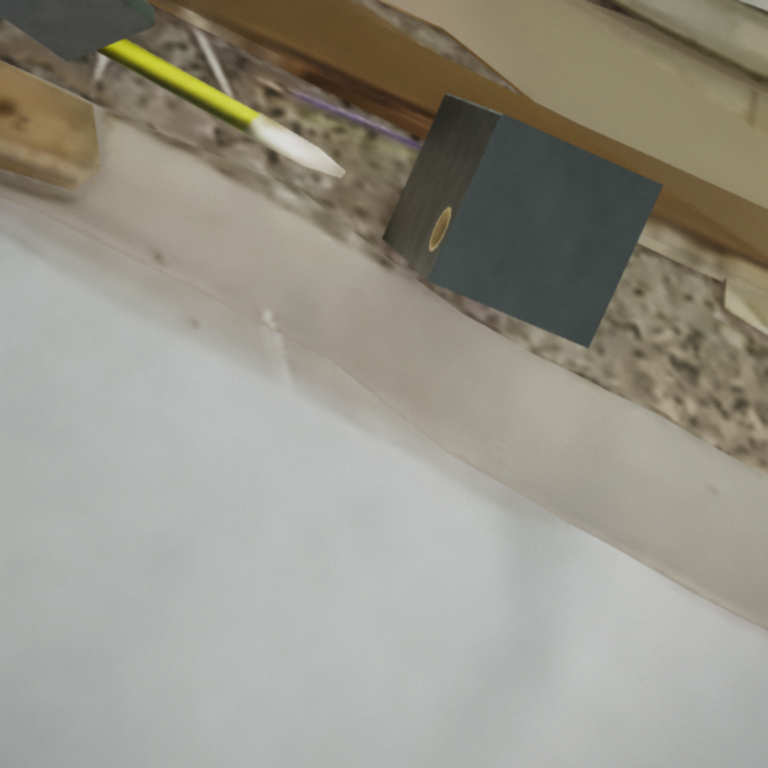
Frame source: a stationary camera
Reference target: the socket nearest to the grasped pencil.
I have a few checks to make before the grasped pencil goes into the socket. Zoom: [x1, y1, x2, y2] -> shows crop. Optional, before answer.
[150, 0, 530, 380]
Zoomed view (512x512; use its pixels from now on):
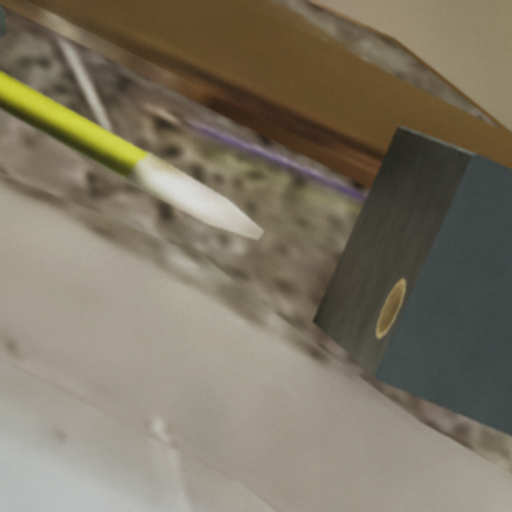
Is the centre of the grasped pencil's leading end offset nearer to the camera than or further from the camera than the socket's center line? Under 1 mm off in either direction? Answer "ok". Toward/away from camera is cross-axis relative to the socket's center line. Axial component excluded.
Nearer
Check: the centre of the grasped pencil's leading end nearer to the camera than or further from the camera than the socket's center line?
Nearer
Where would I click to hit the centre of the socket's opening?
(390, 308)
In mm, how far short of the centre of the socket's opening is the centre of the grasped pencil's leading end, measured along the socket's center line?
26.8 mm
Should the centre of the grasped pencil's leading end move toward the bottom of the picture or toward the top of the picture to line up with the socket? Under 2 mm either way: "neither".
Down
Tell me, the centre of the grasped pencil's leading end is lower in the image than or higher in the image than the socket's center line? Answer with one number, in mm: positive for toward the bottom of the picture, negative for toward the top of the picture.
-2.8
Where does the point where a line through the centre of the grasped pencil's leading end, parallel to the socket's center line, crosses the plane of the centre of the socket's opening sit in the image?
(402, 295)
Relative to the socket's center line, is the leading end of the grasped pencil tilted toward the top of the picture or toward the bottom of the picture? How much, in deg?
6° down
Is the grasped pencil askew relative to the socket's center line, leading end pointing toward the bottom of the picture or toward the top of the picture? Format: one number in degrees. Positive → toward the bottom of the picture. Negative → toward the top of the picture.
6
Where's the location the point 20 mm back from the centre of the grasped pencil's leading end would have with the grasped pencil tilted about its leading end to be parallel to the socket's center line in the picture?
(153, 189)
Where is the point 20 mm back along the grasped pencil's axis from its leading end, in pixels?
(157, 177)
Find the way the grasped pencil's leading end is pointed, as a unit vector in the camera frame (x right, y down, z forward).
[0.87, 0.47, 0.17]
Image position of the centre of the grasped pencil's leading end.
(261, 235)
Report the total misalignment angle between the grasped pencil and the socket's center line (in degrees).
7
